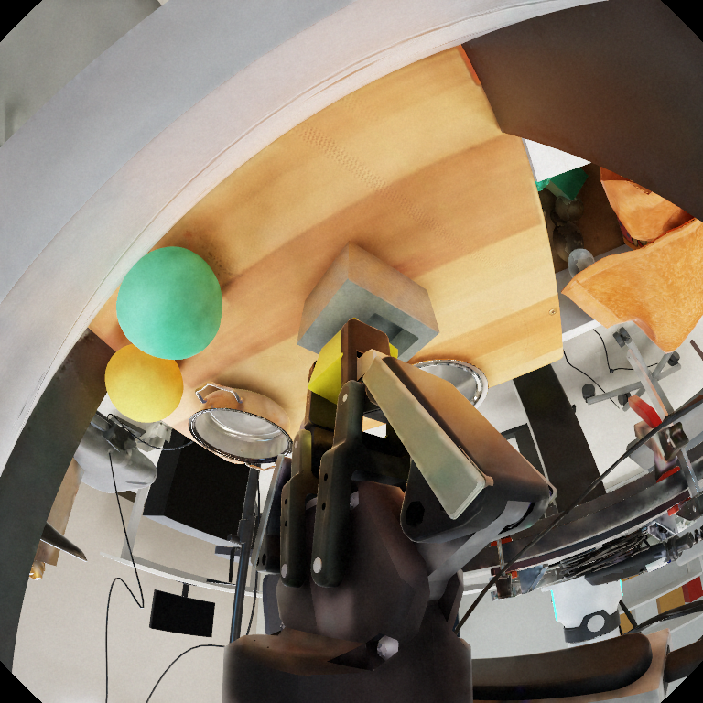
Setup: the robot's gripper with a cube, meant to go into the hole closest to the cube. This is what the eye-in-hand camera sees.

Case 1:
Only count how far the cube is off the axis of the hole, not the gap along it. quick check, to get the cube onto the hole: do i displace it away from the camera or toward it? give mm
away from the camera, 4.6 mm
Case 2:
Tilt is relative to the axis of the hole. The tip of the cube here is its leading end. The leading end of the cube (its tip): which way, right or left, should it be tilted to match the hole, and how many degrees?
Left, 9°
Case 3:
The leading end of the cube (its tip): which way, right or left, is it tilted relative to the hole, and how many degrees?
Right, 9°
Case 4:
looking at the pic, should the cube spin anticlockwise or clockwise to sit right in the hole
anticlockwise
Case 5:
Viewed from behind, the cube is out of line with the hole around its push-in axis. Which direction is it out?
Clockwise
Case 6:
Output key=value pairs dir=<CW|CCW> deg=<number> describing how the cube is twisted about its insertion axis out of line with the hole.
dir=CW deg=3
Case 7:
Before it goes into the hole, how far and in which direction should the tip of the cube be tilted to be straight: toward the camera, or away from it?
6° toward the camera
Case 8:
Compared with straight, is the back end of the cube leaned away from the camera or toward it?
Toward the camera
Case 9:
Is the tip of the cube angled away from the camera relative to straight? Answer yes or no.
yes
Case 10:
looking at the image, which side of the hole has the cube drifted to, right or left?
left
